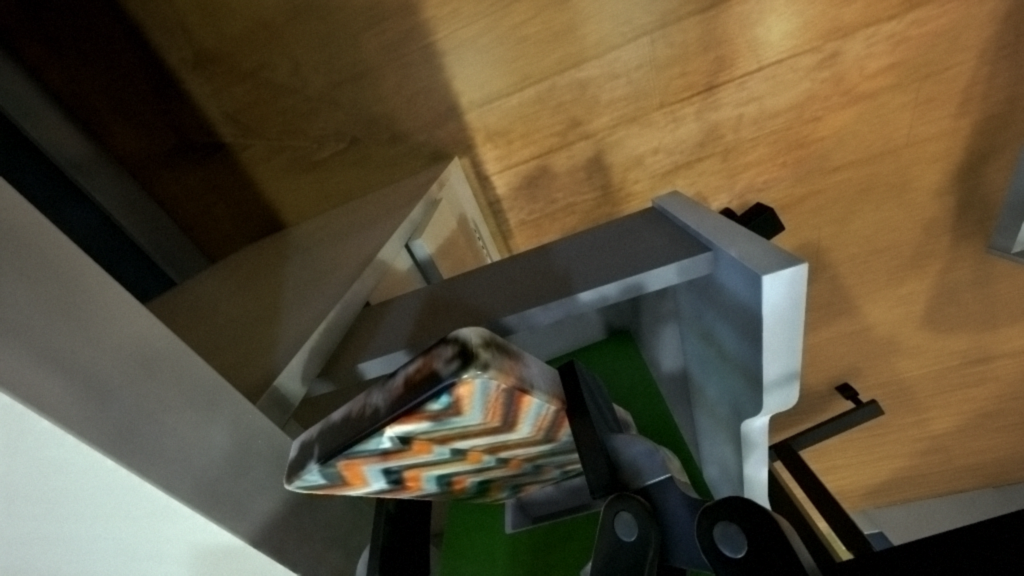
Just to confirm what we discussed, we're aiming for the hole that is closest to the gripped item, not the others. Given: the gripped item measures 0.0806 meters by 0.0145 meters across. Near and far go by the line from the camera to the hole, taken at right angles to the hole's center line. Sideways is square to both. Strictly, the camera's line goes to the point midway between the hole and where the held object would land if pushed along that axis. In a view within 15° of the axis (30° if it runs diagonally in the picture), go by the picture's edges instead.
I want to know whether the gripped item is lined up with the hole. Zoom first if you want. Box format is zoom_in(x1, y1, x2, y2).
zoom_in(270, 56, 790, 576)
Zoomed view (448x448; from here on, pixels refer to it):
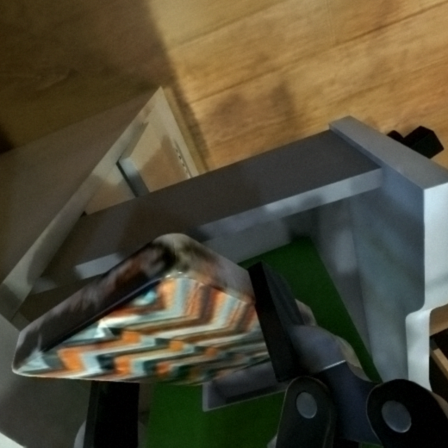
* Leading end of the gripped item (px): (252, 349)
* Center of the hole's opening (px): (270, 377)
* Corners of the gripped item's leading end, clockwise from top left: (197, 358), (307, 308), (320, 337), (201, 385)
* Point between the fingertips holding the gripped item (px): (182, 294)
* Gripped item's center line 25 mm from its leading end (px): (226, 342)
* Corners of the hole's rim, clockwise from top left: (207, 379), (334, 343), (346, 373), (207, 409)
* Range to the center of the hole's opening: 20.0 cm
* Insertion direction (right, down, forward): [0.46, 0.76, 0.45]
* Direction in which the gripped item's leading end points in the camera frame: [0.60, 0.46, 0.65]
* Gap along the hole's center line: 28.5 mm
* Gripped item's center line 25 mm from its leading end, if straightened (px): (232, 323)
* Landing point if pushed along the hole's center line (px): (271, 374)

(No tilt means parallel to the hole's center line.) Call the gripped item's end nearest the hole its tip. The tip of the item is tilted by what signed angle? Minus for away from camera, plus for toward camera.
-12°

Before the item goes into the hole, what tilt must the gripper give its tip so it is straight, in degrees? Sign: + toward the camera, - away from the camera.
+12°

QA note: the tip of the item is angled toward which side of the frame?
Right

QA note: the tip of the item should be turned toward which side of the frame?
Left

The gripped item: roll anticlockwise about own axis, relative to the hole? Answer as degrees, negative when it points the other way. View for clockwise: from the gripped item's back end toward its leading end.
0
